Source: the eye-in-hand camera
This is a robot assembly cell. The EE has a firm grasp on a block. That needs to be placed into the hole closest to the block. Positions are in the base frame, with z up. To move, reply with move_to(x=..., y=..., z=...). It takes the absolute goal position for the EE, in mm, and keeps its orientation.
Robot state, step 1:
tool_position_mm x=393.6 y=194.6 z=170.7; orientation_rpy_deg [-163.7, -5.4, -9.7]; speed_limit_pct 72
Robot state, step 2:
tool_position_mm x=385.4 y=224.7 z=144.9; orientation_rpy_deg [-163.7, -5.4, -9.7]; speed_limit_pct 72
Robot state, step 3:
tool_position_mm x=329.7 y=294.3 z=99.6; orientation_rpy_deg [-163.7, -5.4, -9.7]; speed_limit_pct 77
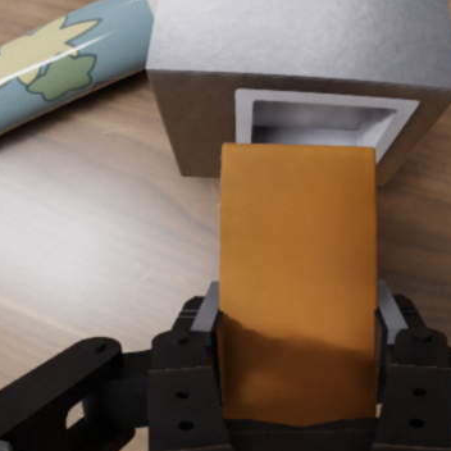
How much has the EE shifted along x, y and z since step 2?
x=-55.7 y=69.6 z=-45.3

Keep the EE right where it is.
move_to(x=329.7, y=294.3, z=99.6)
